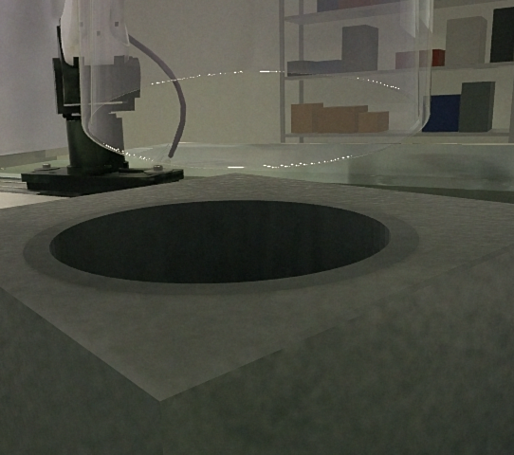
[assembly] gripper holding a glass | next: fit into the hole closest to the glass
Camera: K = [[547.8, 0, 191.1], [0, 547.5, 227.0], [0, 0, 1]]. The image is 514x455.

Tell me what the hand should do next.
Swing the glass's upper end 15 deg further from the camera, pivoting on its leading end. Move the glass 9.1 mm to the left and 3.5 mm nearer to the camera. Then guide it straight in.
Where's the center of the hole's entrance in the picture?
x=217, y=230
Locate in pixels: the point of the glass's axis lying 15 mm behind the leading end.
x=249, y=46
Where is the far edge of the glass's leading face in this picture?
x=245, y=72
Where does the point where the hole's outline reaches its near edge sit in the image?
x=211, y=283
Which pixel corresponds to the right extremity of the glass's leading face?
x=420, y=102
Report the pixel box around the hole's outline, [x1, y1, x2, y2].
[49, 200, 389, 283]
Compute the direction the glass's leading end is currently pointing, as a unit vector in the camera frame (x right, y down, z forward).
[0.05, 0.88, 0.46]
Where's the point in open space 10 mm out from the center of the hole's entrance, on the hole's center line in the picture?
x=215, y=191
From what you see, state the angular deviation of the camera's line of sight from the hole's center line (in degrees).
77
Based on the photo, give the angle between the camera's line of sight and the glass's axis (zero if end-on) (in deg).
74
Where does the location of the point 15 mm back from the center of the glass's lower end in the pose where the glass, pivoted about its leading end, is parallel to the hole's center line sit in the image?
x=248, y=45
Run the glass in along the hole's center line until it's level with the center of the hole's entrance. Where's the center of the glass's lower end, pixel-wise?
x=252, y=225
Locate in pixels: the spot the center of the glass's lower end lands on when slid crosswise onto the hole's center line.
x=212, y=110
